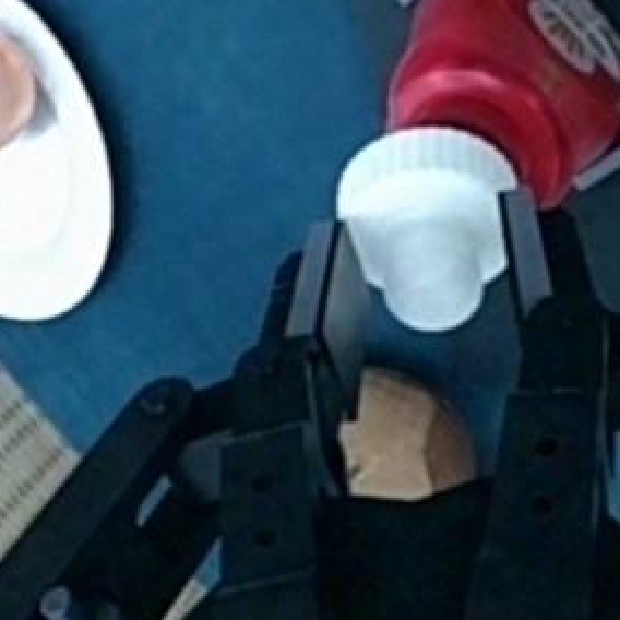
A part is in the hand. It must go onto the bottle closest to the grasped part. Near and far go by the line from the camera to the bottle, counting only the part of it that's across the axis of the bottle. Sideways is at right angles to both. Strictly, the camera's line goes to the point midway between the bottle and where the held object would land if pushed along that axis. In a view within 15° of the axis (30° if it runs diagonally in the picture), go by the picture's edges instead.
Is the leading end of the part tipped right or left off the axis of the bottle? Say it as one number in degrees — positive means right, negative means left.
-23
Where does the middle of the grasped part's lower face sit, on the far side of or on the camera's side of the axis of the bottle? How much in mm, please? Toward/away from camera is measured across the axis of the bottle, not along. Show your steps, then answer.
Leading end at [428, 196], bottle at [457, 173]
Gap along the axis ≈ 13.0 mm
Pushed straight on, it lands at [442, 173]
Its miss has a component of 7.3 px away from the camera
Scale that way ≈ 3.87 px/mm
Offset = 7.3 / 3.87 = 1.9 mm
So: far side, 1.9 mm
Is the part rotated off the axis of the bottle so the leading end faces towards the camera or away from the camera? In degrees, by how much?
towards, 9°
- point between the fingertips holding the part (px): [430, 260]
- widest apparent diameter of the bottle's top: 130 px
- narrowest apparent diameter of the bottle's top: 116 px
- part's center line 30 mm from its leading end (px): [433, 303]
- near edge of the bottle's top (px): [489, 122]
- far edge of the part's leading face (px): [389, 251]
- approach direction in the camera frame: [0.23, -0.40, 0.89]
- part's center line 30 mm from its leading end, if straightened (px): [386, 262]
